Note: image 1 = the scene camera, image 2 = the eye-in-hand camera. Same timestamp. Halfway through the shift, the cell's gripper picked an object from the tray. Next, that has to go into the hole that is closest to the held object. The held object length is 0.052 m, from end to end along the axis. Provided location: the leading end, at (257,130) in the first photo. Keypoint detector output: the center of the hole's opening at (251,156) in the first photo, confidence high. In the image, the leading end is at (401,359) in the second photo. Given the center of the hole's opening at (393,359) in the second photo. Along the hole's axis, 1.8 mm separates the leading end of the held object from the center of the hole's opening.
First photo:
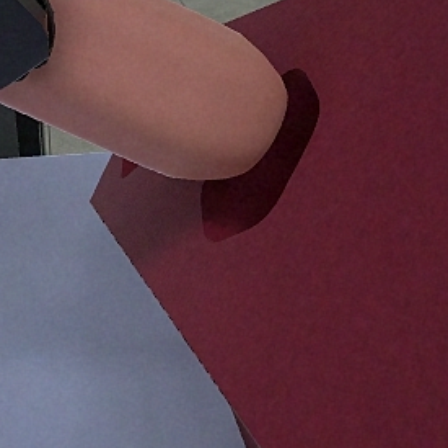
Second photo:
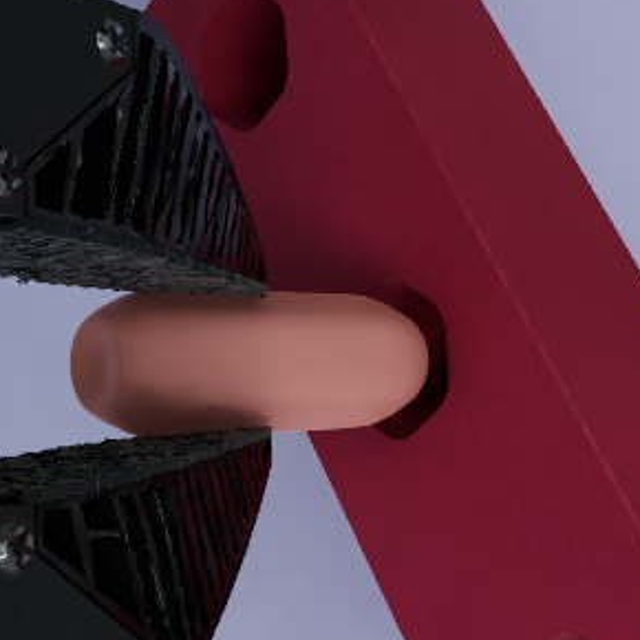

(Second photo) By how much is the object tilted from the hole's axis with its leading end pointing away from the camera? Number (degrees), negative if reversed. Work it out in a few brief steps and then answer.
Leading end at (401,359)
50 mm back along its center line: (111,364)
If it were straight, that would be at (115,360)
The difference has a component of 3.9 px away from the camera
At about 4.39 px/mm, that's 3.9 / 4.39 = 0.9 mm
Its rear end leans asin(0.9 / 50) = 1° that way, so its leading end points towards the camera
So: -1
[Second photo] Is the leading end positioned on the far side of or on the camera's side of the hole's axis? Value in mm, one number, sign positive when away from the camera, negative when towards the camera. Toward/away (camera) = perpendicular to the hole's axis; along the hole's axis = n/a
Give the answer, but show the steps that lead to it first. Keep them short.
The second photo: leading end at (401,359), hole at (393,359)
The first photo: leading end at (257,130), hole at (251,156)
Let g be the gap along the axis, d the offset away from the second photo's camera, and s the offset downward in the second photo
s ≈ 0.0 mm
In the second photo it looks -1.3 mm out along the axis: 0.74 g + 0.67 d = -1.3
In the first photo it looks -3.3 mm across the axis (down is positive): 0.86 d + 0.5 s = -3.3
Solving: g = 1.7 mm, d = -3.8 mm
So: -3.8
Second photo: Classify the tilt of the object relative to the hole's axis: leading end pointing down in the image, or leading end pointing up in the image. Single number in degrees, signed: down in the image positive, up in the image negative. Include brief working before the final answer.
Leading end at (401,359)
50 mm back along its center line: (111,364)
If it were straight, that would be at (115,360)
The difference has a component of 4.3 px down in the image
At about 7.56 px/mm, that's 4.3 / 7.56 = 0.6 mm
Its rear end leans asin(0.6 / 50) = 1° that way, so its leading end points up in the image
So: -1
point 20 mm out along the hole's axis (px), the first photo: (121,94)
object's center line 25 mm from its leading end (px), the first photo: (86,53)
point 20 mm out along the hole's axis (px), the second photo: (294,359)
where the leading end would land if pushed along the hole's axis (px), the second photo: (410,359)
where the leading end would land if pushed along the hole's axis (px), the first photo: (269,136)
